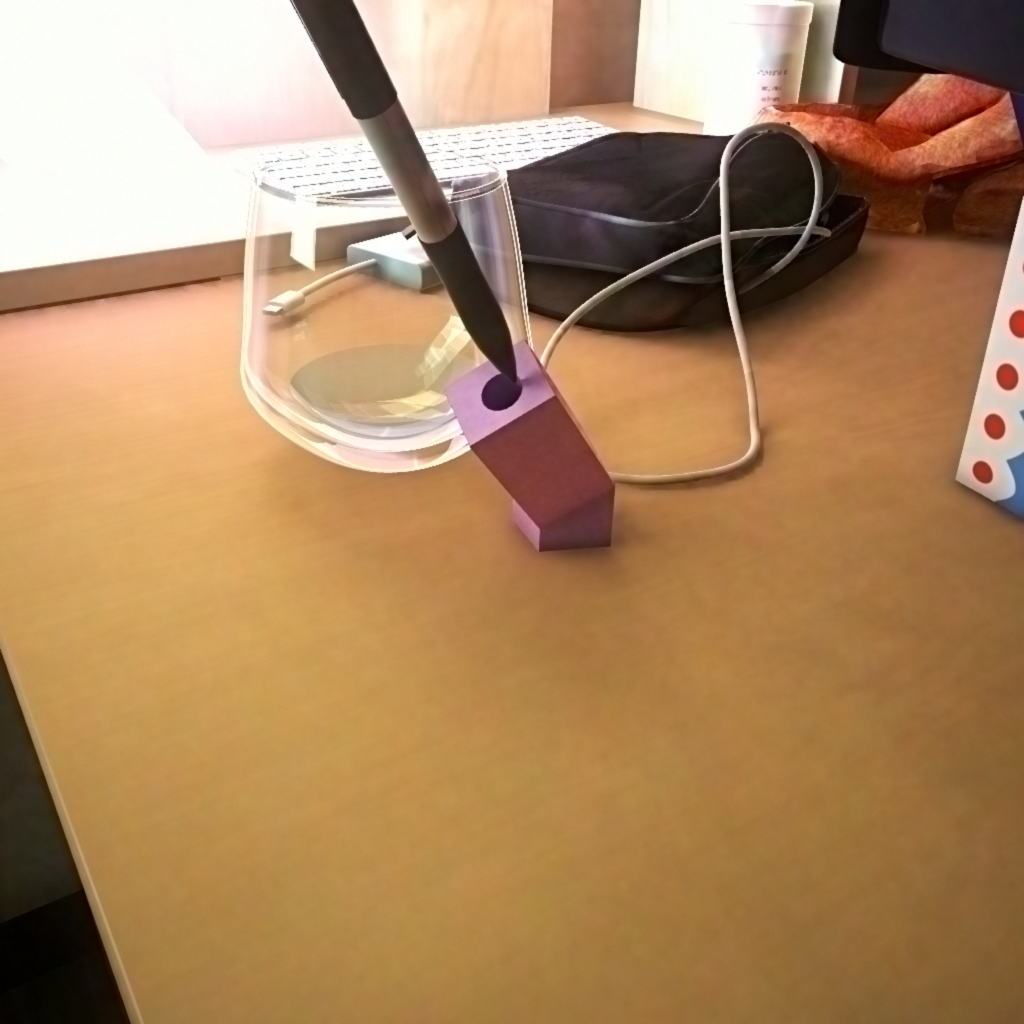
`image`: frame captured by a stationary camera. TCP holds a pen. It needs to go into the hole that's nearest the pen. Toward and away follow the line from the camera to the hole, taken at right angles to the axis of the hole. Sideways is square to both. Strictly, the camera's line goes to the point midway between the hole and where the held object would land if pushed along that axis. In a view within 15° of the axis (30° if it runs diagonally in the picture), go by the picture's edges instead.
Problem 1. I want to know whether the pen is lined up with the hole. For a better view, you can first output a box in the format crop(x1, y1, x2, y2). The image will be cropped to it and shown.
crop(430, 300, 580, 450)
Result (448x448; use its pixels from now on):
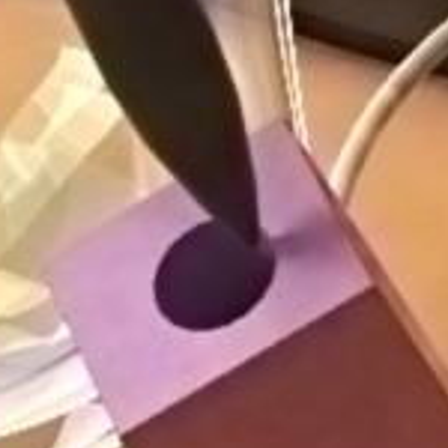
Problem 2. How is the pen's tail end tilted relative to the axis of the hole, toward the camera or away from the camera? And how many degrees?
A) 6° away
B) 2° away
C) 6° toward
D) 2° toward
A
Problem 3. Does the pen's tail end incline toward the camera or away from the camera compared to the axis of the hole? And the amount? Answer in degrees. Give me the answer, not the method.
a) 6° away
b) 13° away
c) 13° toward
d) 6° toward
a
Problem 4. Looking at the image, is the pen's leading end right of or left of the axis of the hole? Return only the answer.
right
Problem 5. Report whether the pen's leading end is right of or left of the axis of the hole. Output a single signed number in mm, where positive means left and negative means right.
-4
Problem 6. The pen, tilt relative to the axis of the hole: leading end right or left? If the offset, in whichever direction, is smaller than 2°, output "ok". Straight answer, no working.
left
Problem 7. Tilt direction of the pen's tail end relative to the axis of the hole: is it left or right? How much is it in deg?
right, 6°
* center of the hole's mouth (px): (214, 273)
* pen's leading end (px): (252, 240)
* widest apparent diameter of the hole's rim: 134 px
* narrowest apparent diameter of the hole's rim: 102 px
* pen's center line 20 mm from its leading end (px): (170, 78)
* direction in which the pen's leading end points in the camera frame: [0.33, 0.55, 0.77]
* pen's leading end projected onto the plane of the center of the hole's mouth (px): (259, 251)
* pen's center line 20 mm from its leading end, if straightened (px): (158, 106)
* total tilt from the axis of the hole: 8°
